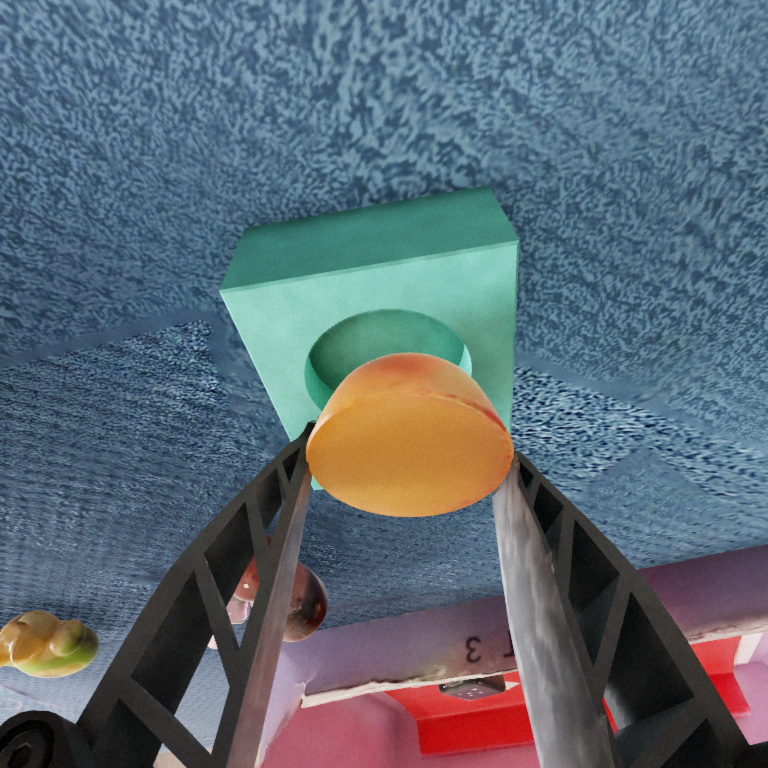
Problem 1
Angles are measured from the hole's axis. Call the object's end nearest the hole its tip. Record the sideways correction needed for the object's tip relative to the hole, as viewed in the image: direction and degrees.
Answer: Left, 4°
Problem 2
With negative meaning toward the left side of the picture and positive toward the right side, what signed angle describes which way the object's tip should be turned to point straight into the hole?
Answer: -4°
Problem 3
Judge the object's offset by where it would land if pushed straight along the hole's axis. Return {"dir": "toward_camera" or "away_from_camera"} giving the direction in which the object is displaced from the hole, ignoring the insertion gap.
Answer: {"dir": "away_from_camera"}
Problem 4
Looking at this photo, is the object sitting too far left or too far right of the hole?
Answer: It's sitting too far right.
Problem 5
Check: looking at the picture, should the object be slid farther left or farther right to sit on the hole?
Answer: Farther left
